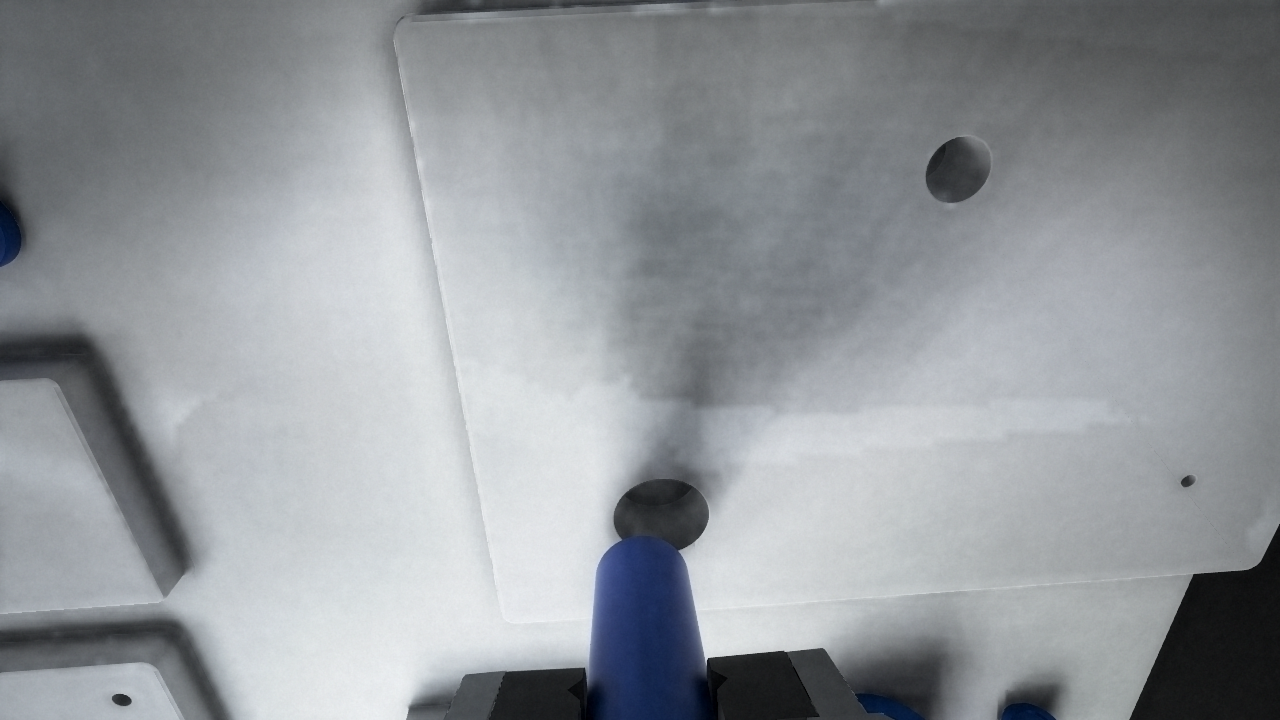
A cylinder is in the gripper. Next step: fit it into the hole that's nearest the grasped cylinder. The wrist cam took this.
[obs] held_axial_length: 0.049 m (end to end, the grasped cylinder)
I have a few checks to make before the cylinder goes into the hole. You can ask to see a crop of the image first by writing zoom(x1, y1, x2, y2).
zoom(420, 370, 770, 720)
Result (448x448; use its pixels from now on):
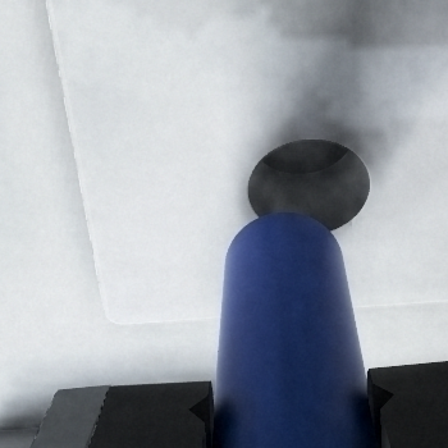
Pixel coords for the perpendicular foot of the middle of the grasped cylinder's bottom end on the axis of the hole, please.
[313, 224]
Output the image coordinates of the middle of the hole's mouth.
[309, 189]
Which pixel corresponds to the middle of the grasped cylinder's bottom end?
[284, 266]
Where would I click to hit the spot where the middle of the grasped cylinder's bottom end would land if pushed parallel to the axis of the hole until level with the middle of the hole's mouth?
[281, 229]
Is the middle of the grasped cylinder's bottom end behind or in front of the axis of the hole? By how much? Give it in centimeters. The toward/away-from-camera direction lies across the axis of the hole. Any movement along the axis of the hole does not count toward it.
Behind, 0.67 cm
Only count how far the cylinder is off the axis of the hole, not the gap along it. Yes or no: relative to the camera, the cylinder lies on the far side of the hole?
Yes
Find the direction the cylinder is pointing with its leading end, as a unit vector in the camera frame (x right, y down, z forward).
[-0.03, -0.18, 0.98]
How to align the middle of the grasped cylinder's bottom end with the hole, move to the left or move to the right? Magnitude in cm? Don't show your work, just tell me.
Right, 0.44 cm
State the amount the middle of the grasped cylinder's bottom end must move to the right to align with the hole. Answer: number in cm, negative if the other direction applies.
0.44
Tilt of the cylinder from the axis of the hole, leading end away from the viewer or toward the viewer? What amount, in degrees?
Away, 16.6°
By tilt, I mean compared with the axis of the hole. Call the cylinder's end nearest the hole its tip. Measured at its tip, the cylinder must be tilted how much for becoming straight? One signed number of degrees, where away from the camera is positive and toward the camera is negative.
-16.6°
